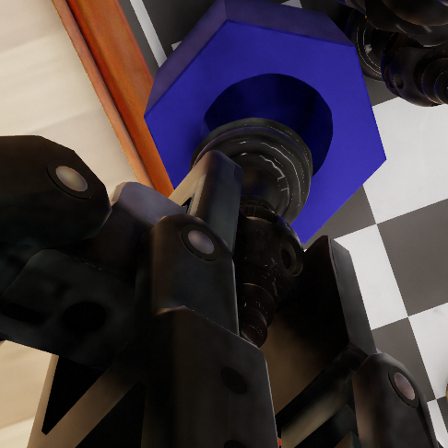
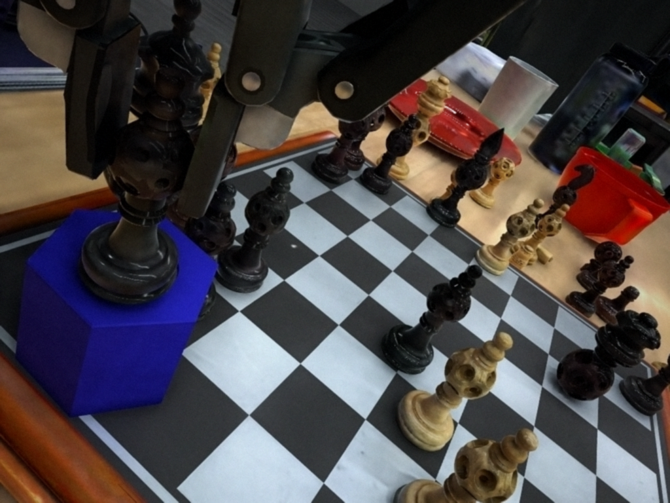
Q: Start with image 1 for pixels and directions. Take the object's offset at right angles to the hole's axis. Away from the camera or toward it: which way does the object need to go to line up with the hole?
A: toward
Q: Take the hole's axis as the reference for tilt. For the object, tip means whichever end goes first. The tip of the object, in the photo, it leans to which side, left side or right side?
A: right
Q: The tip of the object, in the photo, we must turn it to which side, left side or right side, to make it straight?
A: left
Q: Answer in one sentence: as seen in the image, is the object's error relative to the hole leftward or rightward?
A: Its error is leftward.
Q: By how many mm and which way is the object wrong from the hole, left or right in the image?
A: 5 mm left
